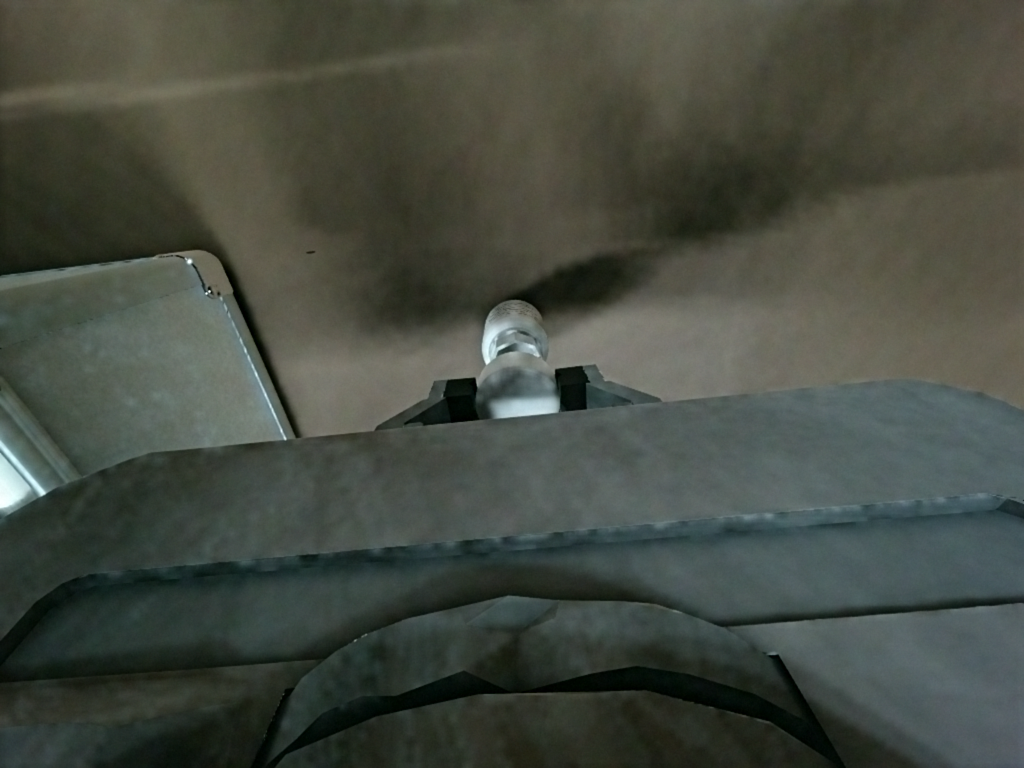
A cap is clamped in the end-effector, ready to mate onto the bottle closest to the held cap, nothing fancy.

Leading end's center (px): x=517, y=387
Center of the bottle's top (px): x=516, y=365
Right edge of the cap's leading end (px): x=556, y=386
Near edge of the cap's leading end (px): x=515, y=351
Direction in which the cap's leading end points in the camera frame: [0.00, -0.44, 0.90]
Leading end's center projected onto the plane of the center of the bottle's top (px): x=515, y=356
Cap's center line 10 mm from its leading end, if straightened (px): x=517, y=400
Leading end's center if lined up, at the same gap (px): x=517, y=397
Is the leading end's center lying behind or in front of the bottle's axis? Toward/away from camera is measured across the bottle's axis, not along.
In front
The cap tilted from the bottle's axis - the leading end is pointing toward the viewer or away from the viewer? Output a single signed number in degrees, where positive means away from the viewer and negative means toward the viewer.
1
